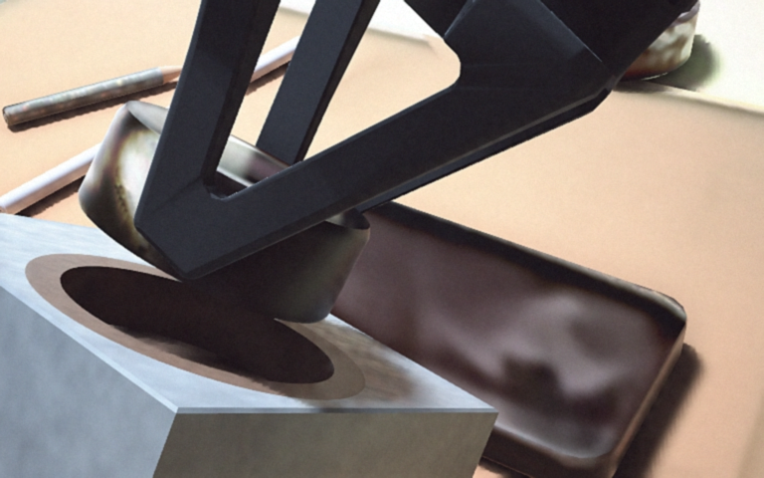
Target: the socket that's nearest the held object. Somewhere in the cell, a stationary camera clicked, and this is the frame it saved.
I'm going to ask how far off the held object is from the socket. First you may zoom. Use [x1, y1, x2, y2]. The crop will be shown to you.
[0, 18, 460, 478]
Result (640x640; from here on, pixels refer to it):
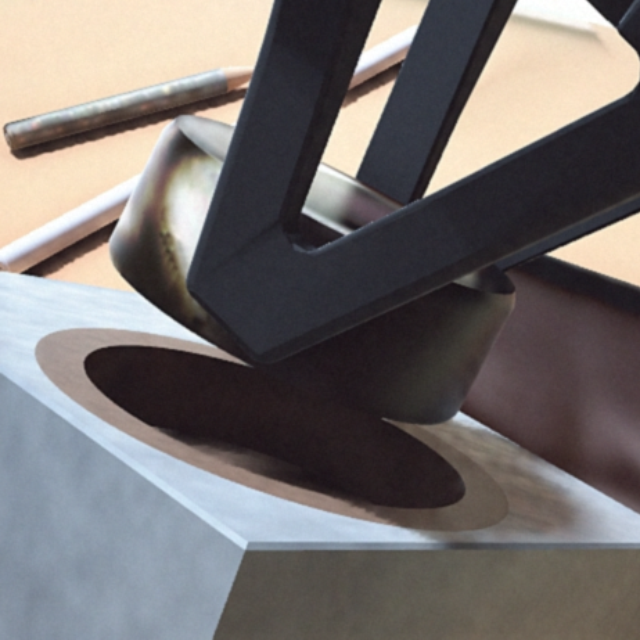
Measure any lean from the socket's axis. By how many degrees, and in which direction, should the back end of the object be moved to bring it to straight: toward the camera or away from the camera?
2.1°, away from the camera
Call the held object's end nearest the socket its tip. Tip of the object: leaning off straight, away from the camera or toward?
Away
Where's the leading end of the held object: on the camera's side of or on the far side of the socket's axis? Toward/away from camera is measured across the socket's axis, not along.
far side
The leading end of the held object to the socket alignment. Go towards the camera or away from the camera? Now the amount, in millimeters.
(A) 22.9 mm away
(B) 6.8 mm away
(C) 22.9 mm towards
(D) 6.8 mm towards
D
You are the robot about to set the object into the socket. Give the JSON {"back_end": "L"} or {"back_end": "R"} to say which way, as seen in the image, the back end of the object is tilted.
{"back_end": "R"}
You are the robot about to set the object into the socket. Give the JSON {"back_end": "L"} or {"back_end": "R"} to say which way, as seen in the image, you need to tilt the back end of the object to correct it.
{"back_end": "L"}
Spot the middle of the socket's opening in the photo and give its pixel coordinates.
(279, 422)
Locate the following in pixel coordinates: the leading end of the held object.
(285, 328)
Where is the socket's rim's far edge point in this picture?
(293, 380)
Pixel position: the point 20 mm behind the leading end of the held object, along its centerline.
(349, 203)
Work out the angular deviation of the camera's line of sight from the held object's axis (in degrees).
76.8°
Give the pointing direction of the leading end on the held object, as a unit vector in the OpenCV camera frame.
[-0.47, 0.87, 0.15]
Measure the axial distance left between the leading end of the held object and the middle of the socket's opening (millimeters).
11.3 mm
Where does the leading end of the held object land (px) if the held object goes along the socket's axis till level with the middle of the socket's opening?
(258, 402)
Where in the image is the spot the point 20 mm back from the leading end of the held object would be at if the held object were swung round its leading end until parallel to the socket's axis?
(334, 195)
